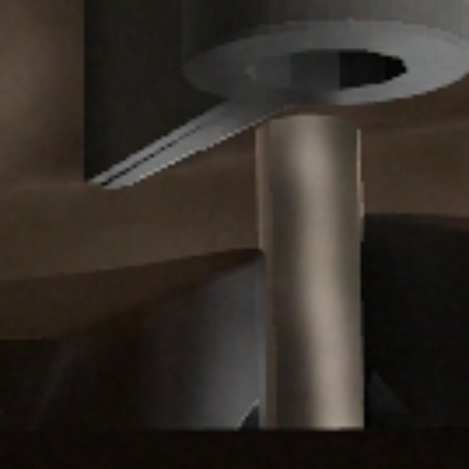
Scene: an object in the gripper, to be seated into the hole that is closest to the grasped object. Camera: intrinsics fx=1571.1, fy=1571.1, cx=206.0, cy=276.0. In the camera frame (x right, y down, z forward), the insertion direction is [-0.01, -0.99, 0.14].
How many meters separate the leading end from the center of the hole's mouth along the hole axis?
0.0023 m
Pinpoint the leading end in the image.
(307, 130)
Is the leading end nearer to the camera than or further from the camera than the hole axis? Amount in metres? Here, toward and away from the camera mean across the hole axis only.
further, 0.0086 m
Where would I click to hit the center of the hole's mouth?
(327, 70)
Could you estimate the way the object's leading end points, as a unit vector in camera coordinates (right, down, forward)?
[-0.02, -0.98, 0.22]
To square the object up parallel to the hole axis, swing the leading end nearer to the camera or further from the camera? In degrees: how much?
nearer, 4.6 degrees
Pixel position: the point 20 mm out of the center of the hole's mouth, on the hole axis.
(333, 348)
